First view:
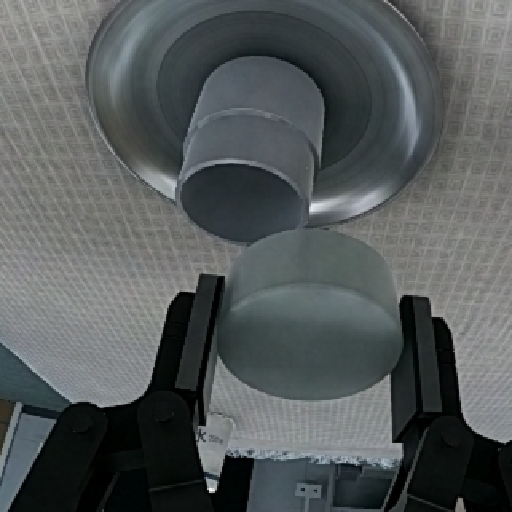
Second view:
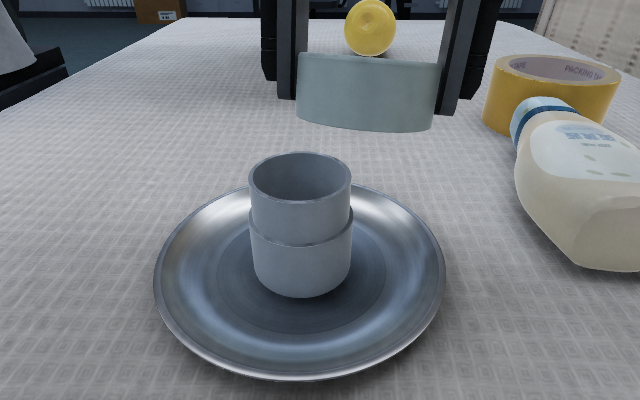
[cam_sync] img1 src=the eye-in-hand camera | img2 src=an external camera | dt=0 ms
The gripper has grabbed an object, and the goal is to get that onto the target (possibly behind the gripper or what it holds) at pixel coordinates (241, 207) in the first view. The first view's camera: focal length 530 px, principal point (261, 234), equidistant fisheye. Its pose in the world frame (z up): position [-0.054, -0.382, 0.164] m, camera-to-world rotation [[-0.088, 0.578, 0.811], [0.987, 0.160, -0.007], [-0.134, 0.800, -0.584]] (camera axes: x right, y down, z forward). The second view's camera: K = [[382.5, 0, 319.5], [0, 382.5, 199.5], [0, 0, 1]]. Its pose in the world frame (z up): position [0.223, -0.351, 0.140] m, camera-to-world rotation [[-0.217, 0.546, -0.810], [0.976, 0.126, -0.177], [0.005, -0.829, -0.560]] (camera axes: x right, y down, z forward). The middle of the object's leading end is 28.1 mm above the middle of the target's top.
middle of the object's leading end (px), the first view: (310, 294)
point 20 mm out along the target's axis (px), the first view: (231, 257)
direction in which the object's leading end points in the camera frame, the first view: [0.09, -0.64, 0.76]
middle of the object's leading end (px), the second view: (362, 119)
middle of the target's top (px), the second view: (300, 174)
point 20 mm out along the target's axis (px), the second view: (298, 131)
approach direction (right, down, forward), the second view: [-0.01, 0.83, 0.56]
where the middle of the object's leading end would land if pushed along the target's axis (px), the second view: (357, 182)
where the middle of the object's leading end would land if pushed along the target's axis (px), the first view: (317, 221)
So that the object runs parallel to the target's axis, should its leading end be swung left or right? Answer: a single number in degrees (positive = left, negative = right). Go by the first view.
-2
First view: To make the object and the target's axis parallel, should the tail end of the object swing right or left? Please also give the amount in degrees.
2 degrees left
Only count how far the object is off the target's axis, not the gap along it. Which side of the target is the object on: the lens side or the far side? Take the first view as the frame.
the far side
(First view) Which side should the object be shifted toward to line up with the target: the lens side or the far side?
the lens side
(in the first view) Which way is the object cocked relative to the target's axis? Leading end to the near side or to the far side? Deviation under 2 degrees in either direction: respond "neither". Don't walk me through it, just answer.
far side
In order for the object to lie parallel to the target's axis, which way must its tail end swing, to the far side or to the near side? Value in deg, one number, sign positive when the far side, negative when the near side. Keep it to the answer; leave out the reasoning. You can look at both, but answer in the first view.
14
